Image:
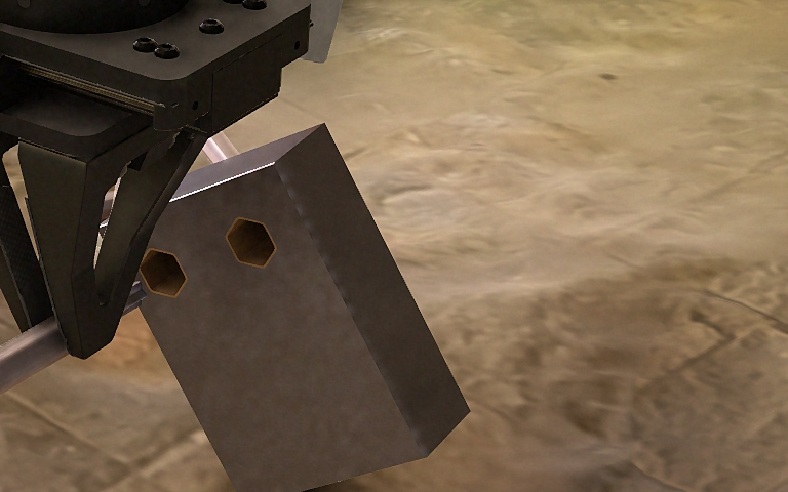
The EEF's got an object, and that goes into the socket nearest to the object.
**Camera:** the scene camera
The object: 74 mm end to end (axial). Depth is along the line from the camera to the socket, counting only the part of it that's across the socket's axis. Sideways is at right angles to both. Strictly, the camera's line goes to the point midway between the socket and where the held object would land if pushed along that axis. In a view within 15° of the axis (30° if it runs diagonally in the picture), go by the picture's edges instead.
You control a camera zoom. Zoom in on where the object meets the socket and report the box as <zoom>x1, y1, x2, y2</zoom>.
<zoom>80, 180, 250, 350</zoom>
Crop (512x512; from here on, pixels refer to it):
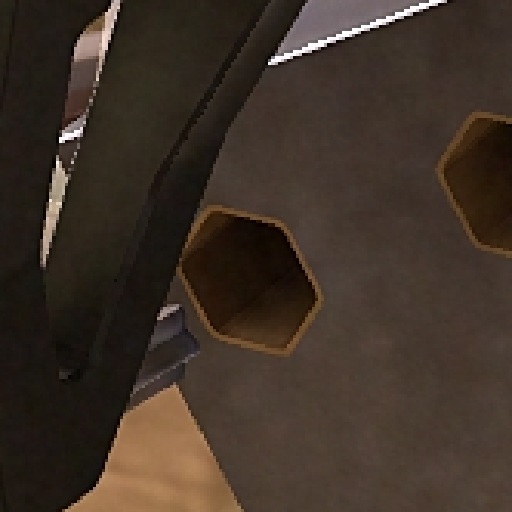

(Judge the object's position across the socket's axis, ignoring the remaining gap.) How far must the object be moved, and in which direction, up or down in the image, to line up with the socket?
1 mm down

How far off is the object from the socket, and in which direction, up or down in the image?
1 mm up

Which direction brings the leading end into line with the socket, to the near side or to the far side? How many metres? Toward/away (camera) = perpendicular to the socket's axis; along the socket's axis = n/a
0.008 m to the far side

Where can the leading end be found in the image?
(166, 335)

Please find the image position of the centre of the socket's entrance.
(248, 280)

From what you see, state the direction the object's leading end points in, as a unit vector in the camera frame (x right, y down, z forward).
[0.50, -0.32, 0.80]

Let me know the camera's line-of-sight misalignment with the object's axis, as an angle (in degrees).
42

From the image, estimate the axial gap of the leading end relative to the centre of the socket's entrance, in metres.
0.022

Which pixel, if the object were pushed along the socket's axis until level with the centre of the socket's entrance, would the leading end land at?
(290, 234)

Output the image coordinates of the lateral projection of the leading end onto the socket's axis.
(123, 381)

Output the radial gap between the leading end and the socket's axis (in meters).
0.008
